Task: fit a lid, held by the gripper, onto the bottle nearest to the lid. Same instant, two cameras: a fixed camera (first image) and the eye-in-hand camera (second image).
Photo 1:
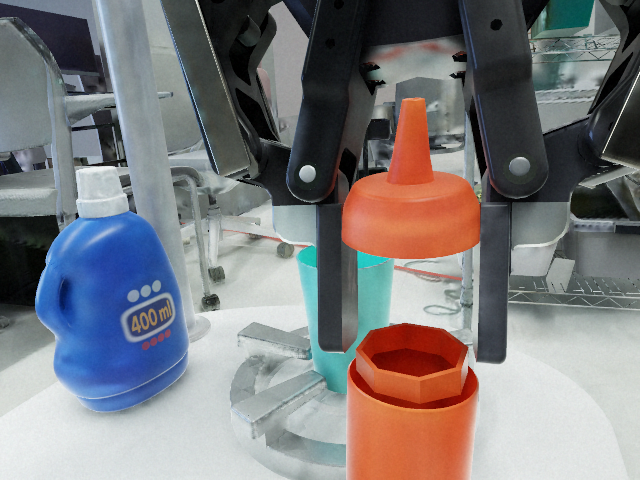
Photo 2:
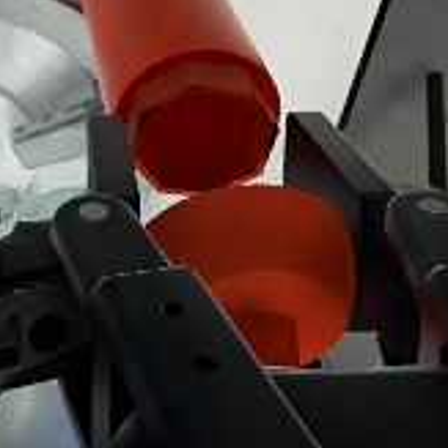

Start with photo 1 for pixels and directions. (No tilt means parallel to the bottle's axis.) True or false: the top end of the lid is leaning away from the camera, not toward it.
False
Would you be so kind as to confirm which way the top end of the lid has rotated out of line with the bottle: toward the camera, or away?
Toward
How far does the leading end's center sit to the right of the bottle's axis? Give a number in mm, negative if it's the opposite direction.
0
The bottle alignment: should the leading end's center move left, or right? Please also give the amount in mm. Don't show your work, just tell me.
0 mm
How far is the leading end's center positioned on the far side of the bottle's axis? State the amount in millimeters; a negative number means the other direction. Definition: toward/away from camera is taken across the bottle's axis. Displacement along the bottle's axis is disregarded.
4
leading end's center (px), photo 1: (409, 231)
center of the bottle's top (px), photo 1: (411, 348)
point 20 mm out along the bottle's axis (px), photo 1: (411, 277)
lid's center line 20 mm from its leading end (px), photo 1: (408, 153)
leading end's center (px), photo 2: (236, 256)
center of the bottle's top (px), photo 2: (202, 144)
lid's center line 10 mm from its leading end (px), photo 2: (249, 312)
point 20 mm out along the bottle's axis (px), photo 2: (224, 220)
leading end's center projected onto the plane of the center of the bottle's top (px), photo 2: (200, 130)
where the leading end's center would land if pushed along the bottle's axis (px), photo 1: (409, 341)
